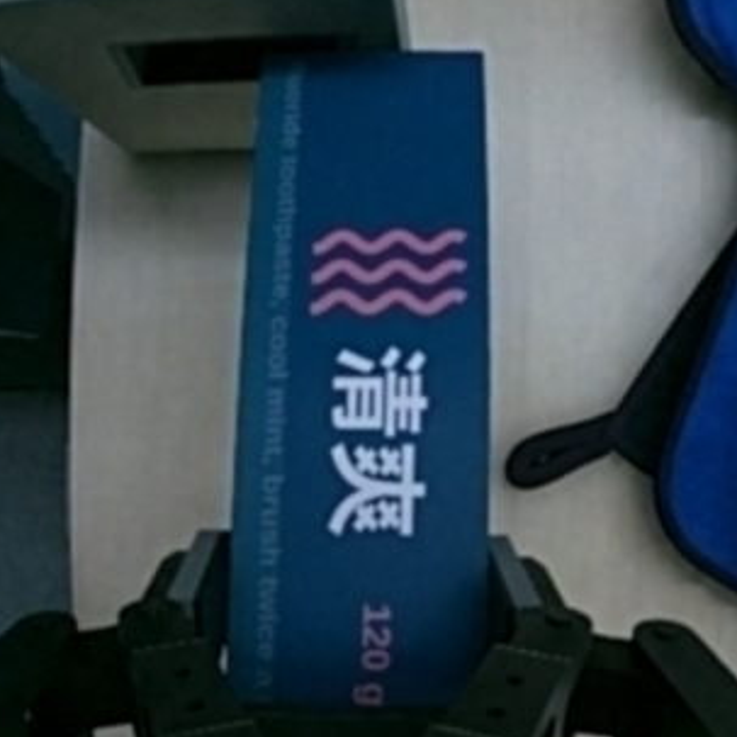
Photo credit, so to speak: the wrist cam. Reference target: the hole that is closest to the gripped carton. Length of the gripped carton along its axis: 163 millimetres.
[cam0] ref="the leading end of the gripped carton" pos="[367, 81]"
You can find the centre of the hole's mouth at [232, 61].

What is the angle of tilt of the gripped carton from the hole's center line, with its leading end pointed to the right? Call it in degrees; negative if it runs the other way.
+1

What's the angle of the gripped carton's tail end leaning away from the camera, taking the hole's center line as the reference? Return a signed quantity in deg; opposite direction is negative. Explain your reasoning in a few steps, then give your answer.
If it were straight, the gripped carton would be seen about 69° from end-on
It's seen about 56° from end-on
Its tail end leans 69 - 56 = 13° nearer to the camera, so its leading end points further from the camera
So: -13

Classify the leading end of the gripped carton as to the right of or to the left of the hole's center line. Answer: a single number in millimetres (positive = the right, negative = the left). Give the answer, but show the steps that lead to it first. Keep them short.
Leading end at [367, 81], hole at [232, 61]
Gap along the axis ≈ 4.5 mm
Pushed straight in, it lands at [368, 64]
Its miss has a component of 135.9 px to the right
Scale that way ≈ 4.03 px/mm
Offset = 135.9 / 4.03 = 33.7 mm
So: +33.7
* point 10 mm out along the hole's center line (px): [229, 97]
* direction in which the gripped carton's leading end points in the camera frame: [0.04, -0.99, 0.10]
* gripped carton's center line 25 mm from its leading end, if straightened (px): [363, 175]
